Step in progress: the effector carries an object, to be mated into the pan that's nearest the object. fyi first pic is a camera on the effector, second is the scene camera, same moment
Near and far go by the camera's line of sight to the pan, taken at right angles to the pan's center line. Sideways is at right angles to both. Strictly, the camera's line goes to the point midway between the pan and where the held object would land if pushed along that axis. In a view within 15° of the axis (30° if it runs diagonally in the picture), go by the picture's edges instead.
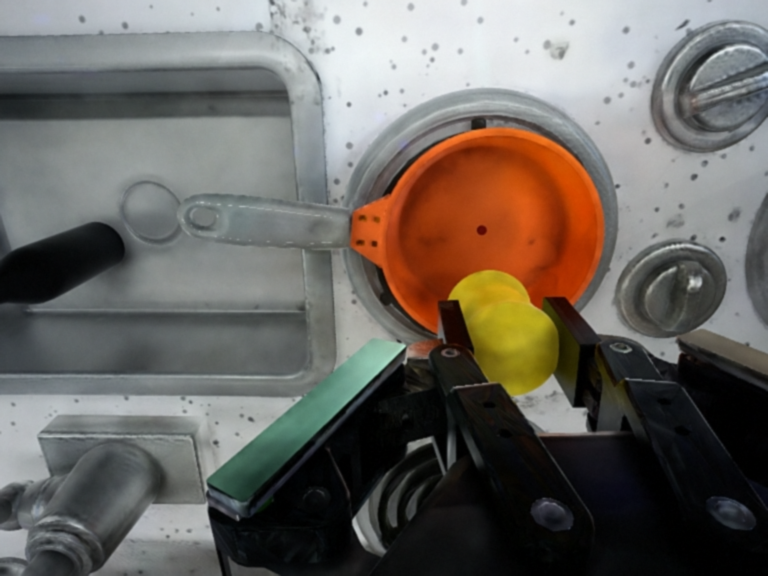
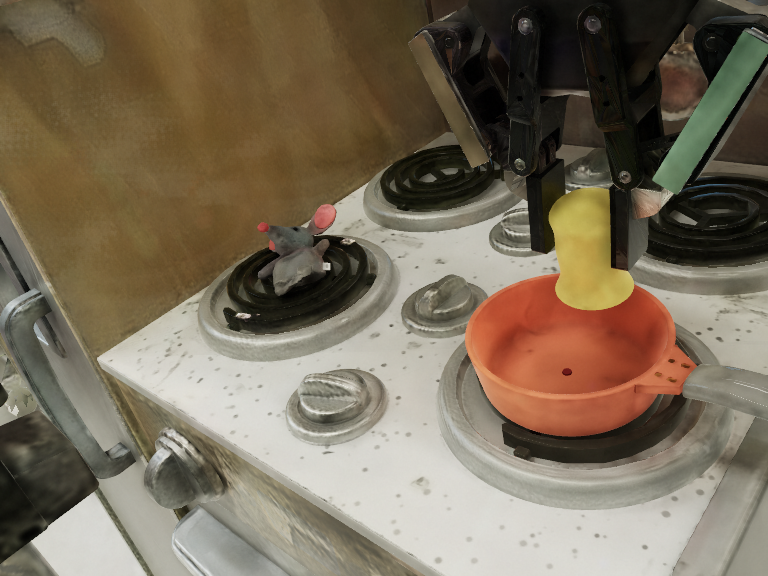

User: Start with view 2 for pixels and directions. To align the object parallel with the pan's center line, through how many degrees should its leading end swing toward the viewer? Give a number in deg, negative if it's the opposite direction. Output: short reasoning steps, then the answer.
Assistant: Leading end at (594, 286)
30 mm back along its center line: (589, 232)
If it were straight, that would be at (591, 229)
The difference has a component of 2.7 px toward the viewer
At about 1.14 px/mm, that's 2.7 / 1.14 = 2.4 mm
Its rear end leans asin(2.4 / 30) = 5° that way, so its leading end points away from the viewer
Final answer: 5
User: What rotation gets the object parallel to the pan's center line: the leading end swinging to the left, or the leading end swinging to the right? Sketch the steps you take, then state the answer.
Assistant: Leading end at (594, 286)
30 mm back along its center line: (589, 232)
If it were straight, that would be at (591, 229)
The difference has a component of 2.3 px to the left
At about 2.42 px/mm, that's 2.3 / 2.42 = 1.0 mm
Its rear end leans asin(1.0 / 30) = 2° that way, so its leading end points to the right
Final answer: left
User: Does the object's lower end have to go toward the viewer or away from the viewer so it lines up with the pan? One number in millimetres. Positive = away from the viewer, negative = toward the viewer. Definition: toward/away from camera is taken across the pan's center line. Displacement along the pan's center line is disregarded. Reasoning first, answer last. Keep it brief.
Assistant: View 2: leading end at (594, 286), pan at (565, 329)
View 1: leading end at (487, 310), pan at (490, 244)
Let g be the gap along the axis, d the offset away from view 2's camera, and s the offset to the right in view 2
s ≈ 13.2 mm
In view 2 it looks 18.6 mm out along the axis: 0.79 g + 0.61 d - 0.02 s = 18.6
In view 1 it looks 21.7 mm out along the axis: 0.32 g + 0.94 d - 0.12 s = 21.7
Solving: g = 6.4 mm, d = 22.6 mm
Final answer: -22.6
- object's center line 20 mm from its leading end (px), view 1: (497, 328)
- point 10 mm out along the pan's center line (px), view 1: (494, 251)
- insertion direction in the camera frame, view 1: [0.03, -0.35, 0.94]
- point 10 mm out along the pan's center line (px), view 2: (564, 310)
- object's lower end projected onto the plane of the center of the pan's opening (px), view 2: (594, 298)
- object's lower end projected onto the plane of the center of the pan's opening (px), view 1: (484, 304)
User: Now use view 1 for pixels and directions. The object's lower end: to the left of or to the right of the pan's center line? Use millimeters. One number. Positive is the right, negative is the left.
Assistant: -13.7
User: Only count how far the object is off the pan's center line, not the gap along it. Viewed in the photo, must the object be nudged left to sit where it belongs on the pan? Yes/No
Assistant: No
